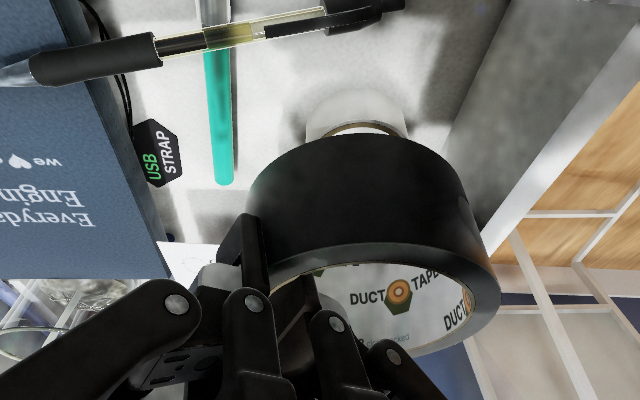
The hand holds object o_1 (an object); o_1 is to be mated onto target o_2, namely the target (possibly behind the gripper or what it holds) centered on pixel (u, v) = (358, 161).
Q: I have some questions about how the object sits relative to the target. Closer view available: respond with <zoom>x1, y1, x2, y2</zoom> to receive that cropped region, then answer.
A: <zoom>210, 40, 530, 360</zoom>
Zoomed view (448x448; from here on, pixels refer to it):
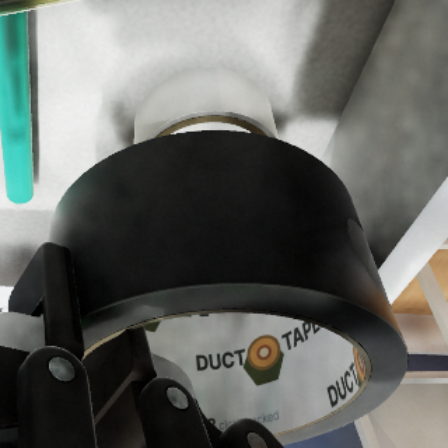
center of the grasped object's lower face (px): (200, 246)
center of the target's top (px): (207, 170)
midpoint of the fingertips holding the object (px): (69, 281)
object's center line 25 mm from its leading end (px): (206, 313)
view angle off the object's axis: 51.8°
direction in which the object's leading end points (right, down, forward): [-0.01, -0.76, 0.65]
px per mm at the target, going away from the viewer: 2.2
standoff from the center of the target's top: 20.1 mm
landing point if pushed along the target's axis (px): (196, 200)
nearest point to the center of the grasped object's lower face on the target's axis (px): (212, 217)
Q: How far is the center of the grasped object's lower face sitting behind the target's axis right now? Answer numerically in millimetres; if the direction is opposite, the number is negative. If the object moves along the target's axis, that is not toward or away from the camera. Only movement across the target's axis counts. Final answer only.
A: +14.2
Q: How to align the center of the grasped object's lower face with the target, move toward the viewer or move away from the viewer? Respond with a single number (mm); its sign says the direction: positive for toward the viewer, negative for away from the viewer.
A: +14.2
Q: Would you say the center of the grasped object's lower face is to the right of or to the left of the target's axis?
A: left
